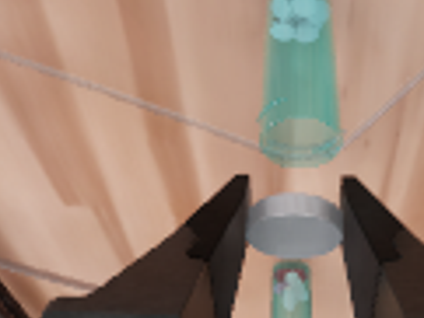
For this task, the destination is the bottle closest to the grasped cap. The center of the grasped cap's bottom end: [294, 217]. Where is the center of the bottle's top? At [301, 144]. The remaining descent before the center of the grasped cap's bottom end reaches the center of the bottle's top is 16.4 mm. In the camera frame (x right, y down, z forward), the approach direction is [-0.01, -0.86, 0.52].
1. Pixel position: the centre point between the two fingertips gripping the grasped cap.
[295, 181]
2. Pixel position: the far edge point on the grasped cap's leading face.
[295, 239]
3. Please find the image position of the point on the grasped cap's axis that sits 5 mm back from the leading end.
[294, 233]
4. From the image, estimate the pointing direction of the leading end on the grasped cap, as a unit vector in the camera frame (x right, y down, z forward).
[0.01, -0.89, 0.46]
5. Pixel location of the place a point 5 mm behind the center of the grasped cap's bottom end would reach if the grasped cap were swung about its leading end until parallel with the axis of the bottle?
[295, 232]
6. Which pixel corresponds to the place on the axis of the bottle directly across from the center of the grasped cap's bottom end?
[301, 193]
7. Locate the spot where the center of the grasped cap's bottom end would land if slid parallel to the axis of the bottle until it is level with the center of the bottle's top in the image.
[294, 169]
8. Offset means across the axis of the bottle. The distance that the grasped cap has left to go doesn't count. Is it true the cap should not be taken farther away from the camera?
Yes
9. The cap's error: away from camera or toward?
Away from the camera.
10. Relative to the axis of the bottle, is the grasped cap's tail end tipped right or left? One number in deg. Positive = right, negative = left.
-1.2
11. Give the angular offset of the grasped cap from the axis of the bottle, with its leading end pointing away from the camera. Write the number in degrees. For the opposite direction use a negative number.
-4.0
